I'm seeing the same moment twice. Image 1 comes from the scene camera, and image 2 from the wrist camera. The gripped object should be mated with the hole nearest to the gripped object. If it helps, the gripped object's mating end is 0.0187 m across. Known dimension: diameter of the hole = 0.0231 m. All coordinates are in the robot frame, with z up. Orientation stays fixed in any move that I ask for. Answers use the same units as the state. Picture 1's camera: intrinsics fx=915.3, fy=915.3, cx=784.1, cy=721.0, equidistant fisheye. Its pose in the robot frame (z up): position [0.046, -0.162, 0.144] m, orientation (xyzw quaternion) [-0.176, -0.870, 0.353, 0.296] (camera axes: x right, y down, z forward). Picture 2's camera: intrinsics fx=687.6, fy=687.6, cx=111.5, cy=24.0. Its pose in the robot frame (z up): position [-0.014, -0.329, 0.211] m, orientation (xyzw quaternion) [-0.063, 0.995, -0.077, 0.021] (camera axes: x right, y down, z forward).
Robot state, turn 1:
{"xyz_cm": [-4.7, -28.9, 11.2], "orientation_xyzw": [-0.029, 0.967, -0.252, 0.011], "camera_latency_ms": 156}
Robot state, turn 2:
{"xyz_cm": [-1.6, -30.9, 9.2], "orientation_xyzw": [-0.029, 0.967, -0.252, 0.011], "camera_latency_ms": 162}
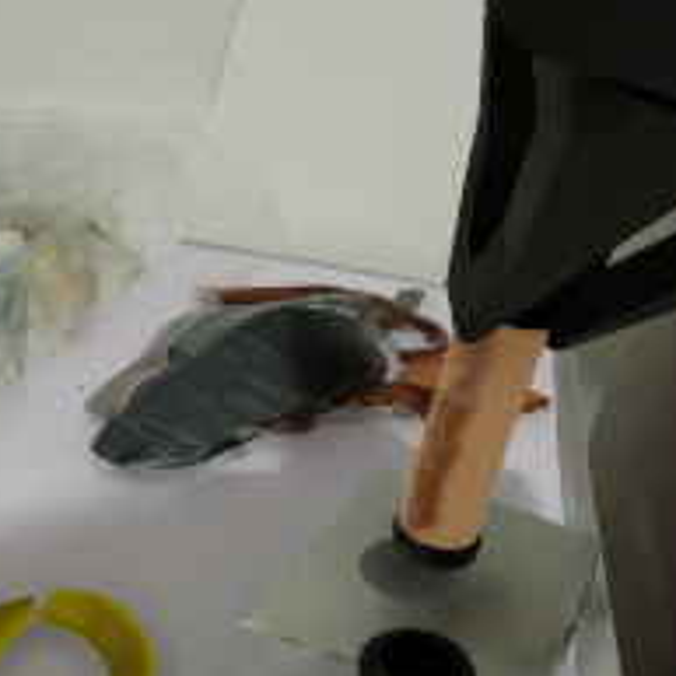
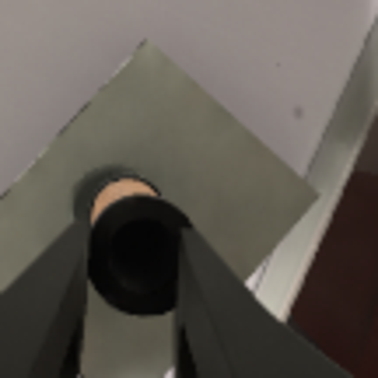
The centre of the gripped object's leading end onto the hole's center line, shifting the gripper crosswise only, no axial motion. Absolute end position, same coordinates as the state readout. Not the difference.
[-1.2, -30.8, 9.2]
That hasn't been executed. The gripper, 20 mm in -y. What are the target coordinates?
[-1.6, -32.9, 9.2]
